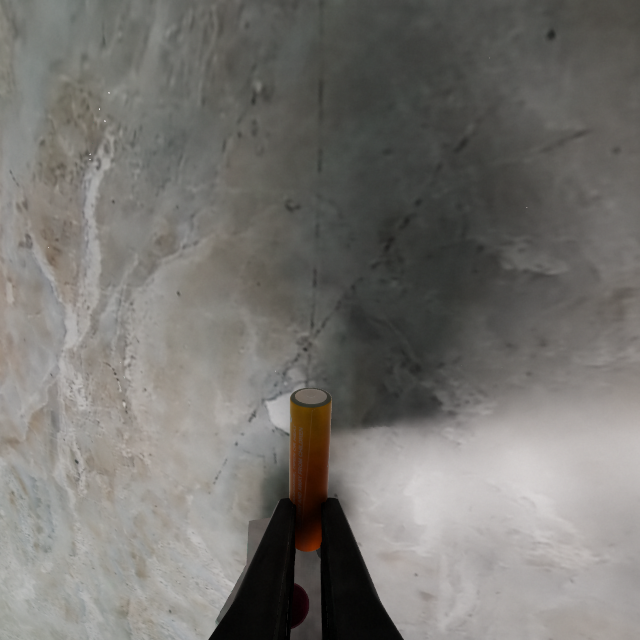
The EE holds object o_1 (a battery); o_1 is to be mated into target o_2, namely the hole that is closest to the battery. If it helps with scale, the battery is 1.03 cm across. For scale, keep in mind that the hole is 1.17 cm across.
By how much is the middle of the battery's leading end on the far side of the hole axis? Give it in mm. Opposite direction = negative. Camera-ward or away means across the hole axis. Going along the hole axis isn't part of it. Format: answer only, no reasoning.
3.3
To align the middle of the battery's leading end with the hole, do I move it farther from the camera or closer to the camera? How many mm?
3.3 mm closer
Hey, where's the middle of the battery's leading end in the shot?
(307, 539)
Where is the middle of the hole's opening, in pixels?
(286, 604)
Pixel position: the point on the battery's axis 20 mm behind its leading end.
(308, 479)
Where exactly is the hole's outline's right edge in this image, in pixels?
(307, 604)
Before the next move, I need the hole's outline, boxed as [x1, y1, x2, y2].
[266, 583, 307, 627]
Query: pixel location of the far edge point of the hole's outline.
(287, 583)
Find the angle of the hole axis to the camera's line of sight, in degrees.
35
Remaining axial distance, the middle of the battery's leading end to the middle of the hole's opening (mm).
19.7 mm
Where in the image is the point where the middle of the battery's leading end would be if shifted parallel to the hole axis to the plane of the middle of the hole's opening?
(305, 592)
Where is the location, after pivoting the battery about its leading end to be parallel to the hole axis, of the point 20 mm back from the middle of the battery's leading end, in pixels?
(309, 479)
